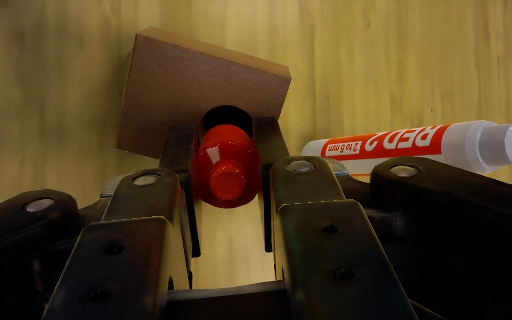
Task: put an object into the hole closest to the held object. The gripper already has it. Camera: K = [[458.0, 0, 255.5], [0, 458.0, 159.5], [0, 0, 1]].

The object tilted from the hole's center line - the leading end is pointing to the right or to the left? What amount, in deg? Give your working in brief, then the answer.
Leading end at [226, 149]
20 mm back along its center line: [227, 171]
If it were straight, that would be at [220, 176]
The difference has a component of 5.2 px to the right
At about 3.88 px/mm, that's 5.2 / 3.88 = 1.3 mm
Its rear end leans asin(1.3 / 20) = 4° that way, so its leading end points to the left
Final answer: left, 4 degrees
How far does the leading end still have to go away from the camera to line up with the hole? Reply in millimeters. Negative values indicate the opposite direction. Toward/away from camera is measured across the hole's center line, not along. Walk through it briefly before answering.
Leading end at [226, 149], hole at [227, 133]
Gap along the axis ≈ 3.5 mm
Pushed straight in, it lands at [227, 145]
Its miss has a component of 11.4 px further from the camera
Scale that way ≈ 3.09 px/mm
Offset = 11.4 / 3.09 = 3.7 mm
Final answer: -3.7
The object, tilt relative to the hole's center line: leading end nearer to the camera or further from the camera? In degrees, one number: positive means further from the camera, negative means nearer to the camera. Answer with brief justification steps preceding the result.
Leading end at [226, 149]
20 mm back along its center line: [227, 171]
If it were straight, that would be at [220, 176]
The difference has a component of 5.3 px nearer to the camera
At about 3.54 px/mm, that's 5.3 / 3.54 = 1.5 mm
Its rear end leans asin(1.5 / 20) = 4° that way, so its leading end points further from the camera
Final answer: +4
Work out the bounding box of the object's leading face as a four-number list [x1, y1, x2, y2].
[200, 123, 252, 173]
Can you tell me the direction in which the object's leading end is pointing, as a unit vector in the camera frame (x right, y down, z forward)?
[-0.07, -0.32, 0.95]
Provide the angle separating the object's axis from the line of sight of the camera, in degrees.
17 degrees
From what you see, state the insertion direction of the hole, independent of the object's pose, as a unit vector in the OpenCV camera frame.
[0.01, -0.37, 0.93]
